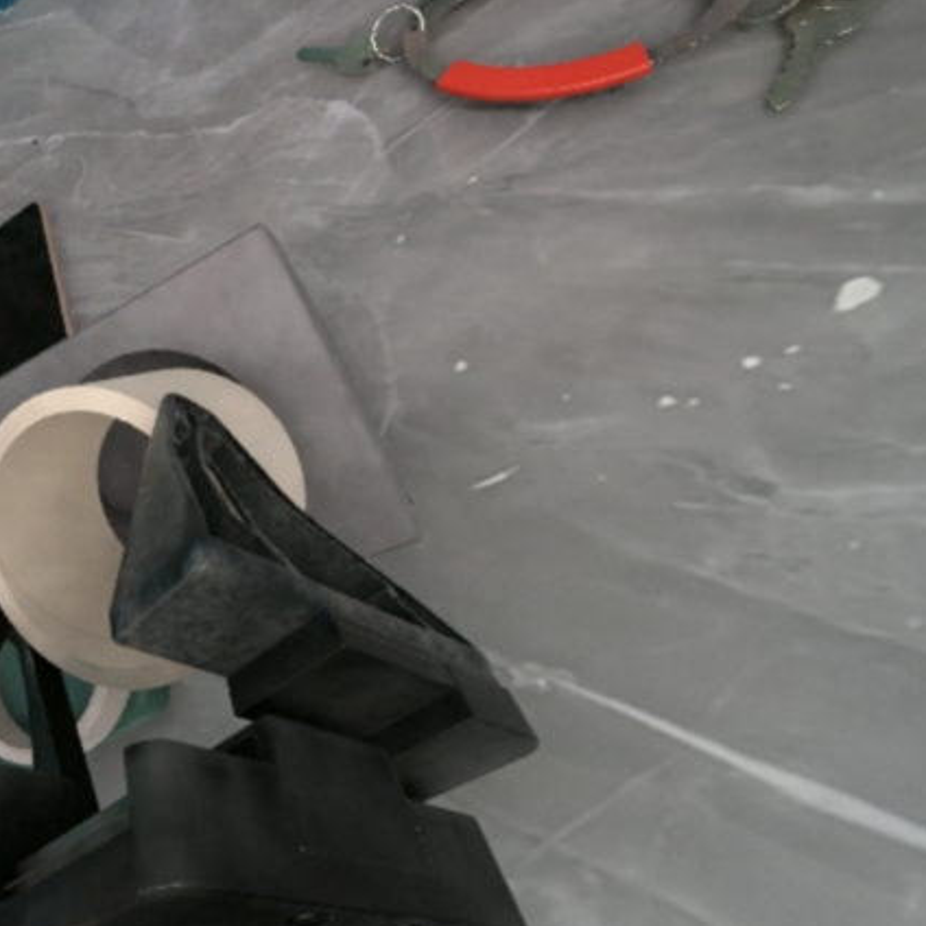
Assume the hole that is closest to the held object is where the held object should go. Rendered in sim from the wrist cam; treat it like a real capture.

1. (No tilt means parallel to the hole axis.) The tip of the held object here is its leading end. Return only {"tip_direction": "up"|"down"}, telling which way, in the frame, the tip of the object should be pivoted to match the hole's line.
{"tip_direction": "up"}
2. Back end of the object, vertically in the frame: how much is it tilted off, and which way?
2°, up
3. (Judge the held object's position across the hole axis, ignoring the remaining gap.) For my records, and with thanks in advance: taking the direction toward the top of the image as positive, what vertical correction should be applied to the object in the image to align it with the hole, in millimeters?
+3 mm
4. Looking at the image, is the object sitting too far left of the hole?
No
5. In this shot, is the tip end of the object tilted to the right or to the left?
It's tilted to the right.
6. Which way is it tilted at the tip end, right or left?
right
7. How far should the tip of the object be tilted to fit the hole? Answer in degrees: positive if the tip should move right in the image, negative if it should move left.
-13°
